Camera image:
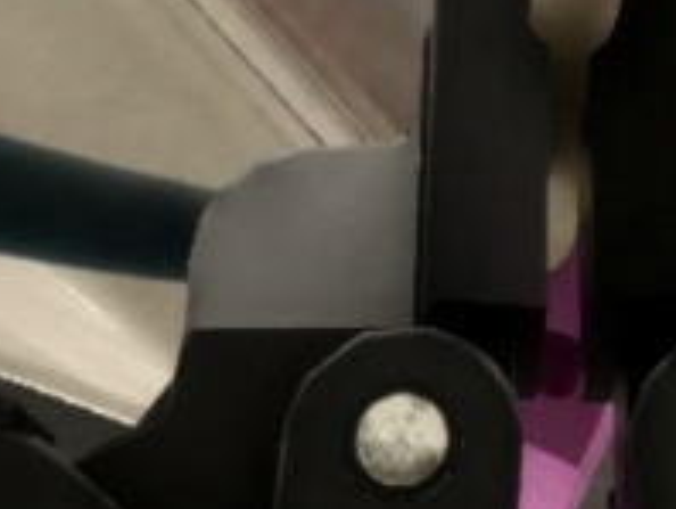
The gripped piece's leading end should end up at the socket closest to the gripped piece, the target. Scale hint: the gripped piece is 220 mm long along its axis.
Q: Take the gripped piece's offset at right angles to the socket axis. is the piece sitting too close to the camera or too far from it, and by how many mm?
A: too far from the camera, 3 mm
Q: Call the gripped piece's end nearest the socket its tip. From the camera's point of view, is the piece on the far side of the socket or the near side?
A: The far side
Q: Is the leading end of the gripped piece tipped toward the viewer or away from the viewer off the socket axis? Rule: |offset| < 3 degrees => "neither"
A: neither
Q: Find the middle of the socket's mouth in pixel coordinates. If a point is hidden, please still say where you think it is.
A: (553, 363)
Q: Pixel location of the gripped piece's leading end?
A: (540, 238)
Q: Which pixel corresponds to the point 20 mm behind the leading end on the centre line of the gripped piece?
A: (554, 144)
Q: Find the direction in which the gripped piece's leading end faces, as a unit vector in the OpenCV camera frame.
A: [-0.10, 0.47, 0.88]
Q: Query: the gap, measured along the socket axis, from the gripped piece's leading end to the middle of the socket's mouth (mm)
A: 23
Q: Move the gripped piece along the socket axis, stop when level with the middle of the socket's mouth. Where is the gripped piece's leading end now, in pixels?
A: (525, 327)
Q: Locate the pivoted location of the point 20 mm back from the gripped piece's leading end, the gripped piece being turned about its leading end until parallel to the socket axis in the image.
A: (556, 138)
